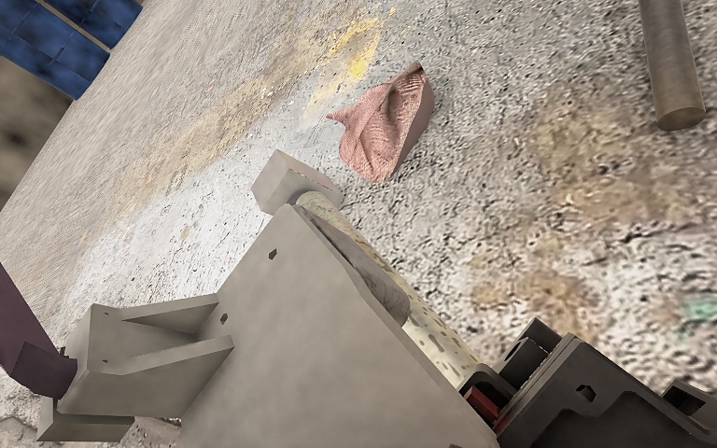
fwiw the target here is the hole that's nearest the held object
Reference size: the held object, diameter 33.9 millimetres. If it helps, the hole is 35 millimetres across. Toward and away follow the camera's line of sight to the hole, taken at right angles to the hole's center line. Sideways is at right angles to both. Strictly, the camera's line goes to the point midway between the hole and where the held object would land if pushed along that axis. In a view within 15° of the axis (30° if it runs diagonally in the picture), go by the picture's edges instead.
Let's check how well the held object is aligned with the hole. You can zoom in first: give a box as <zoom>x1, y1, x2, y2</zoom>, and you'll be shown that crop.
<zoom>270, 150, 370, 250</zoom>
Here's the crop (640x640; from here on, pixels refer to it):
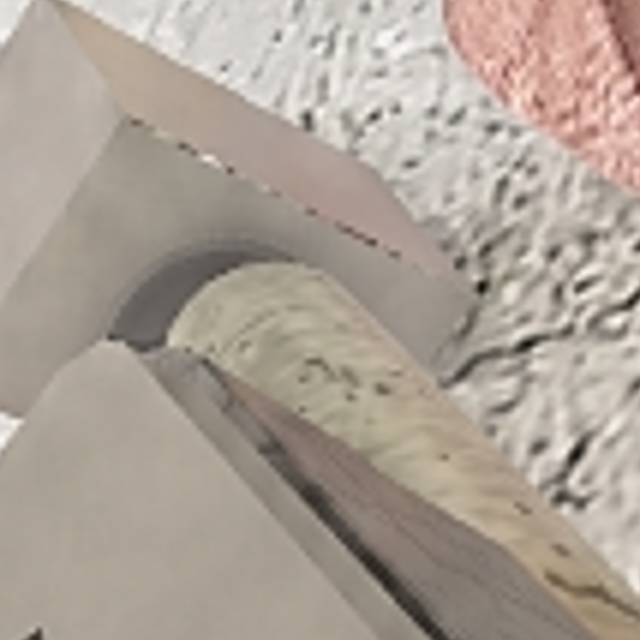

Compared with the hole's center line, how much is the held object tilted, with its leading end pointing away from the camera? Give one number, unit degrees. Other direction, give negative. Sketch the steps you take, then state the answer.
If it were straight, the held object would be seen about 38° from end-on
It's seen about 25° from end-on
Its tail end leans 38 - 25 = 13° closer to the camera, so its leading end points farther from the camera
=> 13

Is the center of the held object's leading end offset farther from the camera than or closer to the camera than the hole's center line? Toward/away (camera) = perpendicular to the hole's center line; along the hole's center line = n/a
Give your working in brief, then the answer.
Leading end at [268, 365], hole at [210, 344]
Gap along the axis ≈ 18.9 mm
Pushed straight in, it lands at [229, 305]
Its miss has a component of 23.4 px closer to the camera
Scale that way ≈ 5.0 px/mm
Offset = 23.4 / 5.0 = 4.7 mm
=> closer

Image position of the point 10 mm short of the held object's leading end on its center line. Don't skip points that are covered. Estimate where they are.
[285, 387]

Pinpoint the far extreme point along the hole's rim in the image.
[256, 415]

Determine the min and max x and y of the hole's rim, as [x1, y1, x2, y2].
[106, 250, 311, 434]

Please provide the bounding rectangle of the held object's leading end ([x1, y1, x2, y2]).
[161, 261, 371, 466]

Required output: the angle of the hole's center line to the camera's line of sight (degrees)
37

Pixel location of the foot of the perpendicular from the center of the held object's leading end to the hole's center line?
[248, 405]
